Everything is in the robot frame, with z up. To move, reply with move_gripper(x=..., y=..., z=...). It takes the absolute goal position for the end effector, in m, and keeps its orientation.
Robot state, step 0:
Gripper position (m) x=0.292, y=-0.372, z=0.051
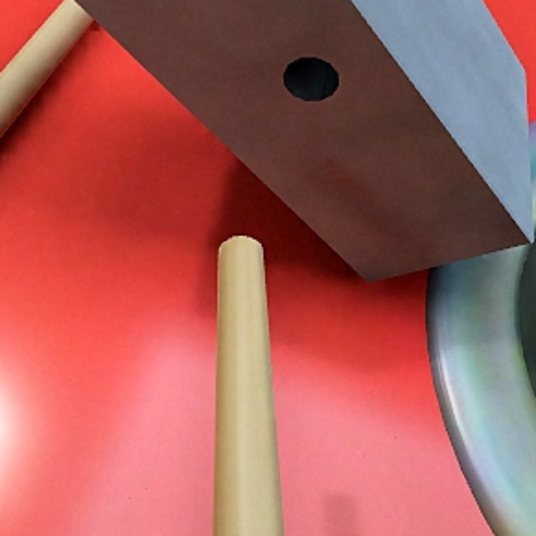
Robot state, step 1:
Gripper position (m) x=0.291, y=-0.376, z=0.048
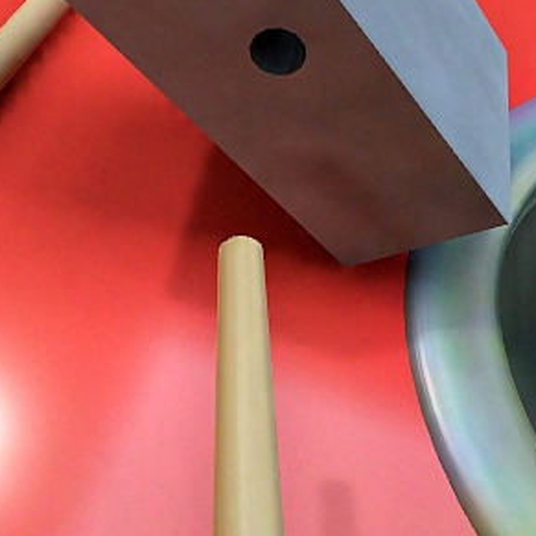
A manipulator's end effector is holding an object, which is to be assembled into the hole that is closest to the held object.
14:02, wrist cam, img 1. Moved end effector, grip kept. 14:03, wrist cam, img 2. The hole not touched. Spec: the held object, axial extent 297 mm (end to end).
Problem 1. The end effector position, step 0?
x=0.292, y=-0.372, z=0.051

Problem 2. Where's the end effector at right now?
x=0.291, y=-0.376, z=0.048

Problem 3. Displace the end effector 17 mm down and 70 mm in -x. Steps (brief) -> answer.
Now at x=0.291, y=-0.376, z=0.048
Move by x=-0.070, y=0.000, z=-0.017
x: 0.291 - 0.070 = 0.221
y: -0.376 + 0.000 = -0.376
z: 0.048 - 0.017 = 0.031
=> move_gripper(x=0.221, y=-0.376, z=0.031)
